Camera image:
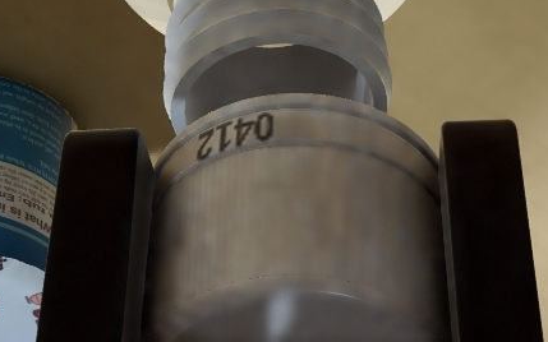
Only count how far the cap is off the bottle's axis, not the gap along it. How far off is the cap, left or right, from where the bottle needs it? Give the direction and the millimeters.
1 mm right

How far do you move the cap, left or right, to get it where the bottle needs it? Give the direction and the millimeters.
1 mm left

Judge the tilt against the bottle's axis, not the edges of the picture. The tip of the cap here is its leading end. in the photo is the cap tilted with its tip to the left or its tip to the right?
right

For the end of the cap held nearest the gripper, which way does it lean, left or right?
left

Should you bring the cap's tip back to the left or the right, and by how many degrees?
The left, 3.8°

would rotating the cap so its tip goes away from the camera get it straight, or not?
no

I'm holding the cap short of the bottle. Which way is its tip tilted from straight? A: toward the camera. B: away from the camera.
B

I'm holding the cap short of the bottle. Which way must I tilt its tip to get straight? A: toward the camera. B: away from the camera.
A
